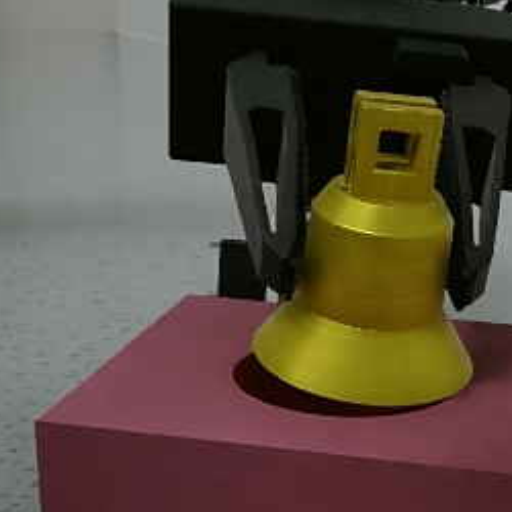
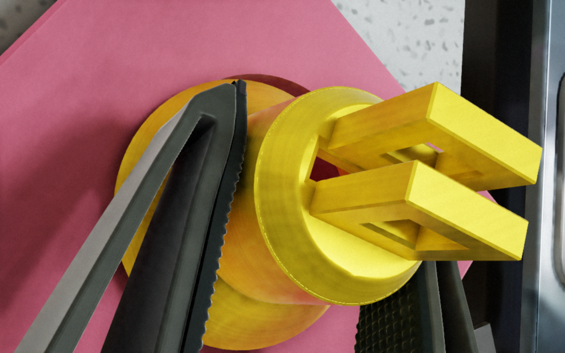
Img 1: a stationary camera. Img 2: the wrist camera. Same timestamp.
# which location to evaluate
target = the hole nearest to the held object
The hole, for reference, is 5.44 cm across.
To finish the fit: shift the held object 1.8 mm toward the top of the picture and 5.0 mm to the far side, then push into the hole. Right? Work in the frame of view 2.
No. Tilt the held object's rear end 8° toward the bottom of the picture, pivoting on its leading end. Then make that move, and guide it straight in.
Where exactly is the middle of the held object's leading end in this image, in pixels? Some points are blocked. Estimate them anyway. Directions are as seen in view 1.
(363, 353)
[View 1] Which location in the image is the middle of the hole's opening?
(345, 374)
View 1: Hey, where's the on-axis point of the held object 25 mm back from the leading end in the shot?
(376, 256)
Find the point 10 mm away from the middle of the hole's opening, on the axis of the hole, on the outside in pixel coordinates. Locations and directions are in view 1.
(347, 335)
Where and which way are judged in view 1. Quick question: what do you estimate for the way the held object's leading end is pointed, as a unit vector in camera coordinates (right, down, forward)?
[-0.13, 0.87, 0.48]
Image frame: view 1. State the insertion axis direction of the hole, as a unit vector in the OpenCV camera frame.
[-0.04, 0.92, 0.38]
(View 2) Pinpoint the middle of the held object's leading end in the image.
(249, 211)
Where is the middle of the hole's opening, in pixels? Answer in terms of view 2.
(261, 204)
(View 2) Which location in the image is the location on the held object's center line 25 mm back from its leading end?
(314, 200)
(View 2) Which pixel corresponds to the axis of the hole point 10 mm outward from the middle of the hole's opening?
(285, 207)
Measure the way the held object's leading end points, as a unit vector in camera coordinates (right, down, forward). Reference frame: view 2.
[-0.48, 0.12, 0.87]
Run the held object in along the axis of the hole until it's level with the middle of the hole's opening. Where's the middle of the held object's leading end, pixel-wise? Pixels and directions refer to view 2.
(239, 209)
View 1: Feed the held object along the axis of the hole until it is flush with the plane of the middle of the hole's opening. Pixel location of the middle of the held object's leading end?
(362, 370)
